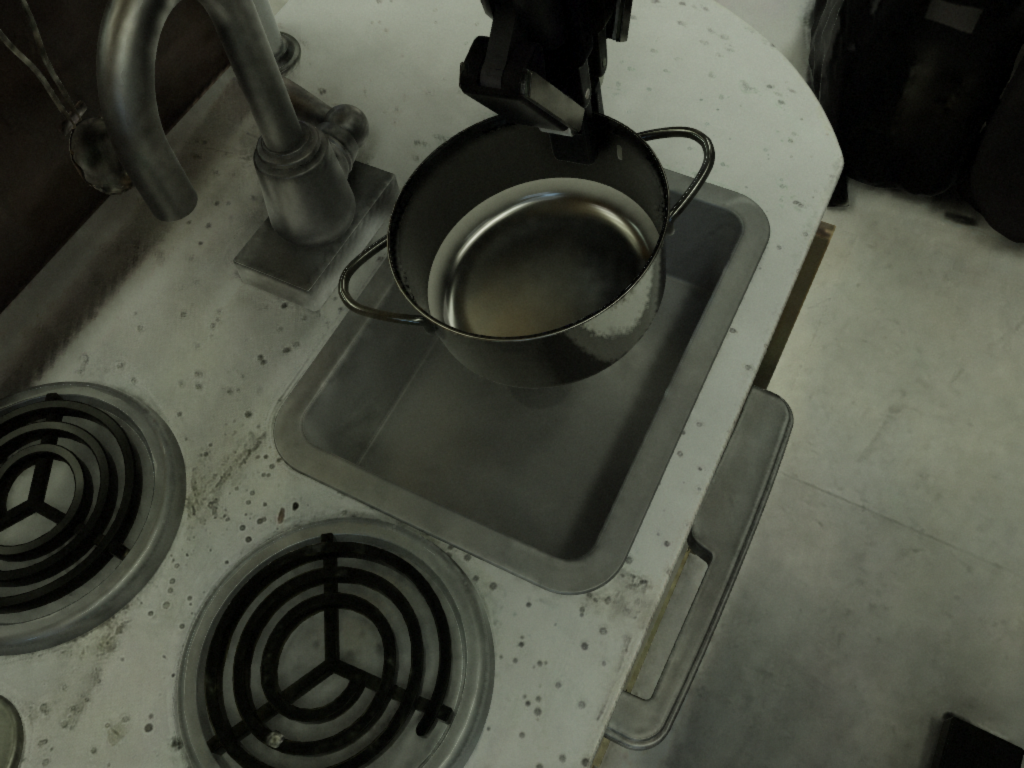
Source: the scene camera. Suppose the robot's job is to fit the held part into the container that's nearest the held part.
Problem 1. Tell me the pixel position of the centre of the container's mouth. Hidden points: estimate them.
(534, 318)
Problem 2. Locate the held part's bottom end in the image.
(549, 290)
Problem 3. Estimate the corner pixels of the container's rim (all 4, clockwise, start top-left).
(497, 131), (750, 214), (584, 570), (290, 434)
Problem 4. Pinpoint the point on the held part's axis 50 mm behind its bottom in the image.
(528, 229)
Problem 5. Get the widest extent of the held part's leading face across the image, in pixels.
207 px
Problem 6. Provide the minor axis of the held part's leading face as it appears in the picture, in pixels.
170 px
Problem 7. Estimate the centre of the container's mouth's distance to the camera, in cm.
45.9 cm
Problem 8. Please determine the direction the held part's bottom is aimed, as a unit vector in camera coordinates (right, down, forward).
[0.22, 0.46, 0.86]
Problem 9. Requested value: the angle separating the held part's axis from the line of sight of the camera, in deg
36°
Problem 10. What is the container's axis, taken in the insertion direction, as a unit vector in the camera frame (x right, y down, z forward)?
[0.05, 0.49, 0.87]
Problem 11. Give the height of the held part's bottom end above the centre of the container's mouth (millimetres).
24 mm
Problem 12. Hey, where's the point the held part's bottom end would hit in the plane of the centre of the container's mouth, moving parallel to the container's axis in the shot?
(549, 317)
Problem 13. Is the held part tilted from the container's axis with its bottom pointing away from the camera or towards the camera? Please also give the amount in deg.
away, 1°
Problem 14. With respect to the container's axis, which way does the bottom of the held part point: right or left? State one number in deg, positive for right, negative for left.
+10
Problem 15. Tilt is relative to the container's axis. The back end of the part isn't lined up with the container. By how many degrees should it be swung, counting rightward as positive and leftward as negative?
+10°
